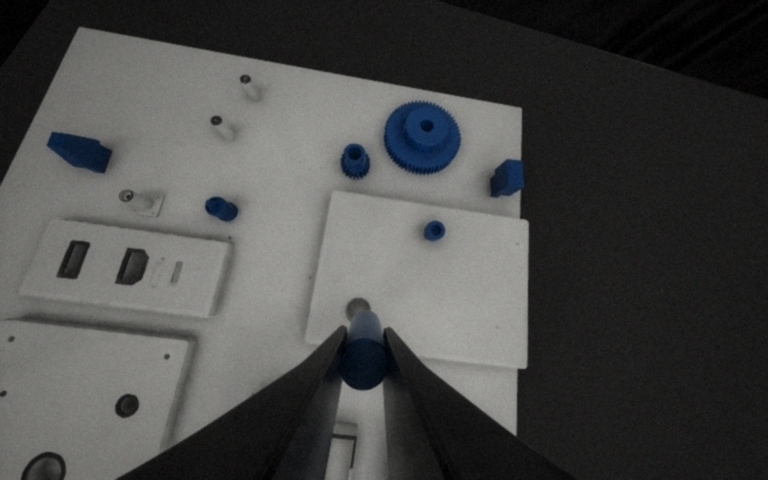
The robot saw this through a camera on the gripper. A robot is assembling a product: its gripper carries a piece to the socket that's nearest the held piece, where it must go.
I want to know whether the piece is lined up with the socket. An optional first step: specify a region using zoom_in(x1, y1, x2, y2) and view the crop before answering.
zoom_in(320, 290, 420, 390)
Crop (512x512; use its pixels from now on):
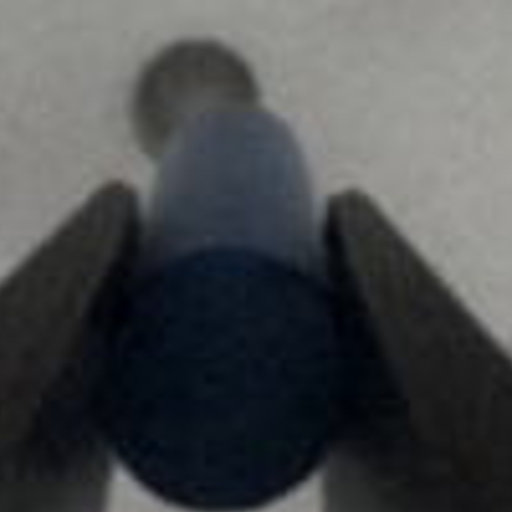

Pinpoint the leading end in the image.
(233, 181)

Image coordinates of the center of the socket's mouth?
(194, 105)

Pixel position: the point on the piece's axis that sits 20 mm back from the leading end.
(230, 238)

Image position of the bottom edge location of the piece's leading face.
(232, 262)

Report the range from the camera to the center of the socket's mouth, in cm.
16.0 cm

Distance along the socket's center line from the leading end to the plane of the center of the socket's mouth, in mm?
Can't tell exactly when looking along the axis: about 20 to 37 mm. A look from the side would settle it.

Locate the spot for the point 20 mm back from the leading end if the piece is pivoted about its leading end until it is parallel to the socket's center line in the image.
(233, 221)

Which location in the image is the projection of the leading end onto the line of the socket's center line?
(186, 137)

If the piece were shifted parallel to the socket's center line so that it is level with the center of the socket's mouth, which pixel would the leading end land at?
(232, 141)

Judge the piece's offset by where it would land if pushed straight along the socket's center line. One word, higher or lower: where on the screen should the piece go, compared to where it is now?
higher

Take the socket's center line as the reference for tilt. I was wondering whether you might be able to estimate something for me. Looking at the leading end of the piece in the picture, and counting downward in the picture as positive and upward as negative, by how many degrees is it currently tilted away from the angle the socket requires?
-4°
